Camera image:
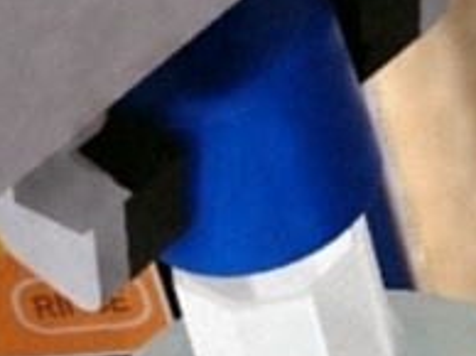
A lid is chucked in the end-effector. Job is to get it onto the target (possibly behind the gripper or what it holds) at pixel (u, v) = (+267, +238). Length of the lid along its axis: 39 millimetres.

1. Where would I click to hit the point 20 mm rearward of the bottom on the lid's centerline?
(212,60)

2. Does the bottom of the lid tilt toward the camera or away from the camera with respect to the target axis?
Toward

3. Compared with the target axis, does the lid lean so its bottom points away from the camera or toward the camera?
Toward

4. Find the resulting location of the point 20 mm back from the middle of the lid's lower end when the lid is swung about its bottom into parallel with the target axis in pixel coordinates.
(224,61)

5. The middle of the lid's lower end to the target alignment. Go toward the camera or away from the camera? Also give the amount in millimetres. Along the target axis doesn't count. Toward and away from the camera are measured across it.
Toward, 4 mm

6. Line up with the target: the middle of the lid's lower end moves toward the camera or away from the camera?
Toward

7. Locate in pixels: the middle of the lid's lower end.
(261,193)

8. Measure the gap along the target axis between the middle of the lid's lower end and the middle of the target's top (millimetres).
3 mm

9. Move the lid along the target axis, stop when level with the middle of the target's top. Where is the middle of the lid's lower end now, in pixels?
(267,214)

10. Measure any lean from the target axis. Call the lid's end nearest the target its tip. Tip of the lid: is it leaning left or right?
Right.

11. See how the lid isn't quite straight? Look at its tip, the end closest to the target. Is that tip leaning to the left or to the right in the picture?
Right

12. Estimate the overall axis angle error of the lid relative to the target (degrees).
4 degrees
